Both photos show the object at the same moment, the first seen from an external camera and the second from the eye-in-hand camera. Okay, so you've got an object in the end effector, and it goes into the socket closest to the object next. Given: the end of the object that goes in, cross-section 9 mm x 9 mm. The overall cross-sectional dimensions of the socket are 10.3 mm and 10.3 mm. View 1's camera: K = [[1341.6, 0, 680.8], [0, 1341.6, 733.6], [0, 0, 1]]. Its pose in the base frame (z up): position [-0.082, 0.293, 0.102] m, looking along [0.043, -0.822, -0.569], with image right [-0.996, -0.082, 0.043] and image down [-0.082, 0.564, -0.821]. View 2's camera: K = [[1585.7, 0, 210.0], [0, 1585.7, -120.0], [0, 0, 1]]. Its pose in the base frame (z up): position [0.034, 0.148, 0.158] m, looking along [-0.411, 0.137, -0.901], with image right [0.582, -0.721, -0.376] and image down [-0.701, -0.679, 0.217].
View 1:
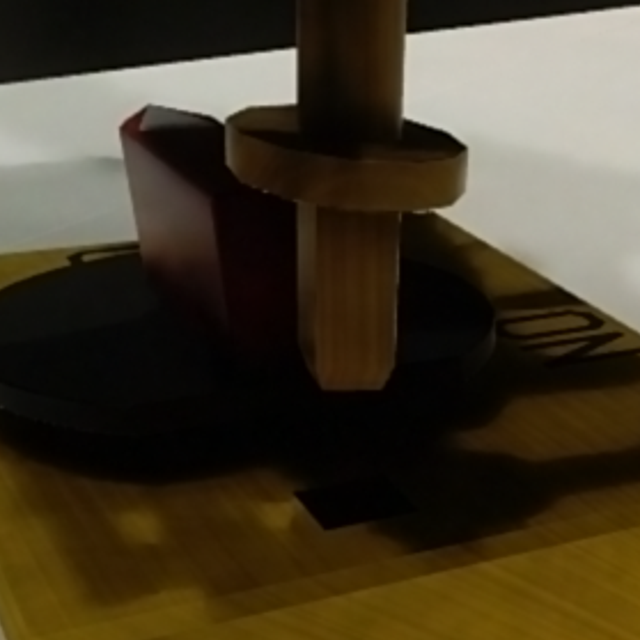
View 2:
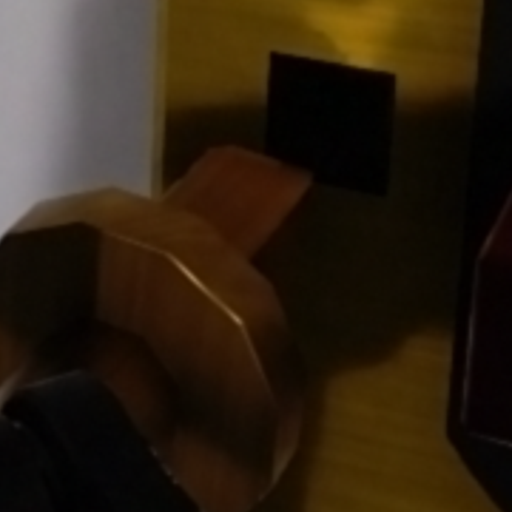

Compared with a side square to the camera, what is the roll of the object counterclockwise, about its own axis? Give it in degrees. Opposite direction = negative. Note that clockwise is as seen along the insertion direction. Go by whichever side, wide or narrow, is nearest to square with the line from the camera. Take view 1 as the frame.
15
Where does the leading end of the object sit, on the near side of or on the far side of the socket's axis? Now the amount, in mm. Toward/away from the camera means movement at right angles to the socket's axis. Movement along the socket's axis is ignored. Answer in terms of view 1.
0 mm
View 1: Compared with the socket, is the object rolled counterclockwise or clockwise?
clockwise
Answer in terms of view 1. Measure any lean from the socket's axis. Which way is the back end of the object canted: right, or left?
It's canted right.
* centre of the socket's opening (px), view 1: (355, 501)
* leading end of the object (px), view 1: (345, 379)
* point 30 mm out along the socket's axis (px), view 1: (329, 250)
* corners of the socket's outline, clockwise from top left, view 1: (298, 493), (380, 477), (413, 510), (328, 527)
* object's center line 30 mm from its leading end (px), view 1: (349, 100)
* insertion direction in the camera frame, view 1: [-0.04, 0.82, 0.57]
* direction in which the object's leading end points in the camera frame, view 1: [-0.15, 0.82, 0.55]
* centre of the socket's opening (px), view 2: (328, 123)
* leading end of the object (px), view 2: (267, 193)
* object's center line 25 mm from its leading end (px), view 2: (124, 369)
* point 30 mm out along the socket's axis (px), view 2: (201, 270)
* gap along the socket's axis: 15 mm
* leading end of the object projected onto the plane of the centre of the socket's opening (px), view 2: (326, 126)
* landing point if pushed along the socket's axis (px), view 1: (357, 501)
